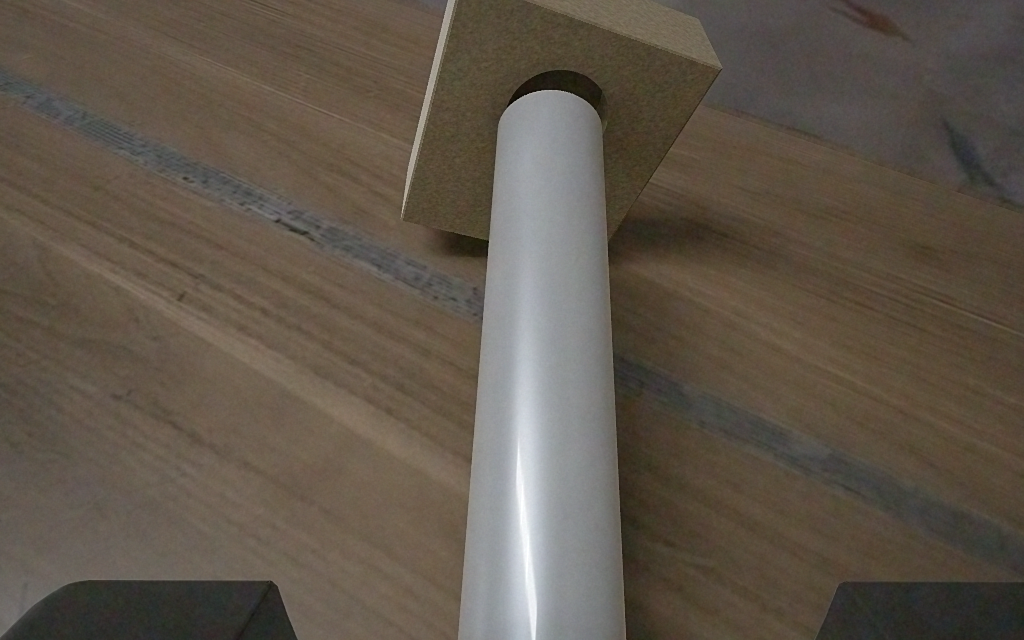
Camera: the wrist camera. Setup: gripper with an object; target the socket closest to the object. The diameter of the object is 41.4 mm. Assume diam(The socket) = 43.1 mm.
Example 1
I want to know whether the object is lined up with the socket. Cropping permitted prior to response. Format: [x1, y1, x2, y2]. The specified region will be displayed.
[300, 0, 910, 610]
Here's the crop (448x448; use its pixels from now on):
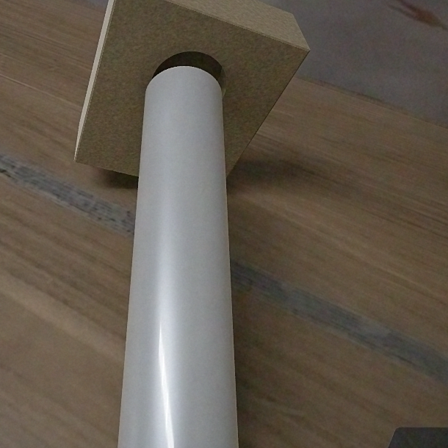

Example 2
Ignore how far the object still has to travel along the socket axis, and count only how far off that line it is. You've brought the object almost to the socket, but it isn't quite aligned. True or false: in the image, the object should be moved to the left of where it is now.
False

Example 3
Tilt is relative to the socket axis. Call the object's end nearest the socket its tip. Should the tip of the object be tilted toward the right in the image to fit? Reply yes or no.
no

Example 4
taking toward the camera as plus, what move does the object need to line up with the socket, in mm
-2.9 mm

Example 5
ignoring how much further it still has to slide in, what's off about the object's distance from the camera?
it's too close

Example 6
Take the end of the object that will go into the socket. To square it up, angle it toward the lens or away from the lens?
Away from the lens

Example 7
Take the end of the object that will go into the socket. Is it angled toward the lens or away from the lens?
Toward the lens
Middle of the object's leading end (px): (183, 96)
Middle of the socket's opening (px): (188, 88)
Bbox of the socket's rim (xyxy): [150, 51, 226, 119]
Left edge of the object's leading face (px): (146, 99)
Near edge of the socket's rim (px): (184, 51)
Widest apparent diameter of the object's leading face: 76 px
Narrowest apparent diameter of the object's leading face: 58 px
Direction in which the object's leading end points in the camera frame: [0.04, -0.88, 0.48]
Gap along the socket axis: 11.3 mm
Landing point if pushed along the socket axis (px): (181, 84)
